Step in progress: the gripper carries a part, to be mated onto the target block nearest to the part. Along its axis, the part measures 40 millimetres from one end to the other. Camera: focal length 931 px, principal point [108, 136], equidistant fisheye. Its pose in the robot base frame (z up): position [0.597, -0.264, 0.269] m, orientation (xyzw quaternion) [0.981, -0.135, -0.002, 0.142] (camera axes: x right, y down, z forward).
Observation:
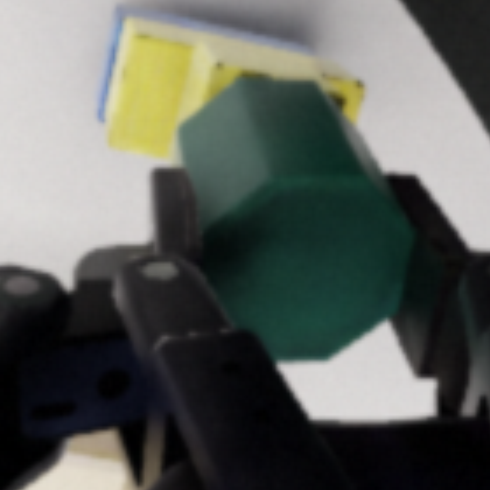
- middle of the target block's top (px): [263, 145]
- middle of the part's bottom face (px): [264, 163]
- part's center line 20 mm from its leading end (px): [281, 214]
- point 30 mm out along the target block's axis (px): [295, 193]
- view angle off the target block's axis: 20°
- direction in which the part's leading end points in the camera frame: [-0.01, -0.44, 0.90]
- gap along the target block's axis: 11 mm
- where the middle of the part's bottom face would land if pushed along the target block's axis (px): [254, 147]
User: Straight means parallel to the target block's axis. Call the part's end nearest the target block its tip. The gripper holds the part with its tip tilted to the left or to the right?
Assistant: The tip is tilted to the right.
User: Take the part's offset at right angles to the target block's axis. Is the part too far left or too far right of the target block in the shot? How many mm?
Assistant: Left, 2 mm
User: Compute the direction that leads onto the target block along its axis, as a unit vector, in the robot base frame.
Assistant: [0.00, 0.00, -1.00]
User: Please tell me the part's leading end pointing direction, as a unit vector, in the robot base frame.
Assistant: [0.07, 0.15, -0.99]
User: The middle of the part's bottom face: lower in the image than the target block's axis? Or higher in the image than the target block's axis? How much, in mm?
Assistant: 0 mm
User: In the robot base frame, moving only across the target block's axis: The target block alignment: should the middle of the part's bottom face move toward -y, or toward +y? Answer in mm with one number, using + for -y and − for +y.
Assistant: 0
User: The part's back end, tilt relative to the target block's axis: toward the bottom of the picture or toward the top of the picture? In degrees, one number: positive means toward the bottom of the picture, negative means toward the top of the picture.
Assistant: 10
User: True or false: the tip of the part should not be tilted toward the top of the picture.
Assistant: True
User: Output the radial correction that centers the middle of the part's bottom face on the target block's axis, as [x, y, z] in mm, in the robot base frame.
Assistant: [2.0, -0.1, 0.0]
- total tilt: 10°
